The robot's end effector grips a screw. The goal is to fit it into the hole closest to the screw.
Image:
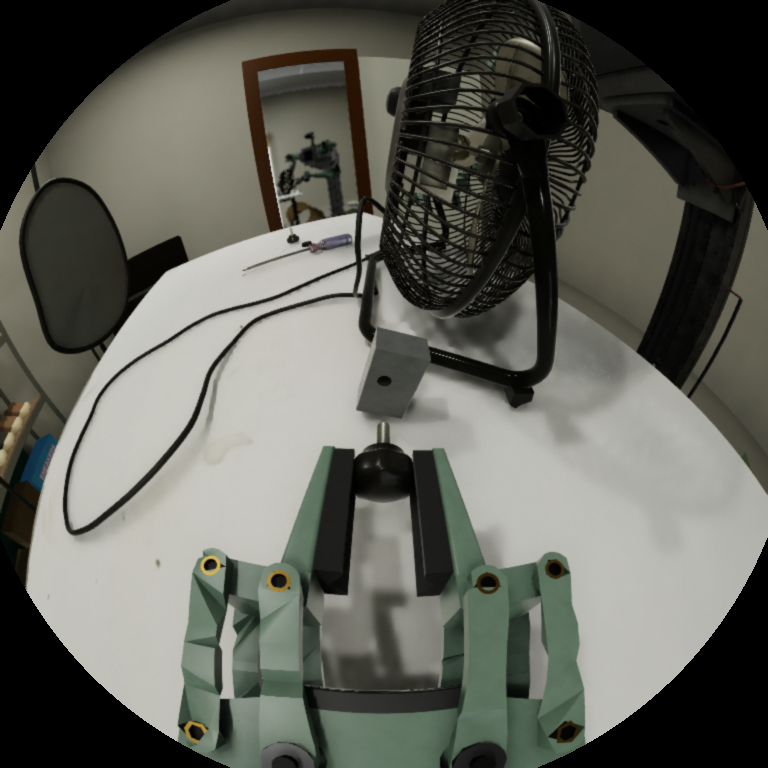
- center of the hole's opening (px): (384,381)
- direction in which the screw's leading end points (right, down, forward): [0.01, -0.61, 0.79]
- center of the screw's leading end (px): (383,426)
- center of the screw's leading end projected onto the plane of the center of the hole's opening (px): (384,380)
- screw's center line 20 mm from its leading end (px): (383,461)
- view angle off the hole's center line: 43°
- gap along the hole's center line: 30.9 mm

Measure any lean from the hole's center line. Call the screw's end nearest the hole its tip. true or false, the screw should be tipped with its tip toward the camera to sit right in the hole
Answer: true
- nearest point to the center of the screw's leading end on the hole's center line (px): (383,427)
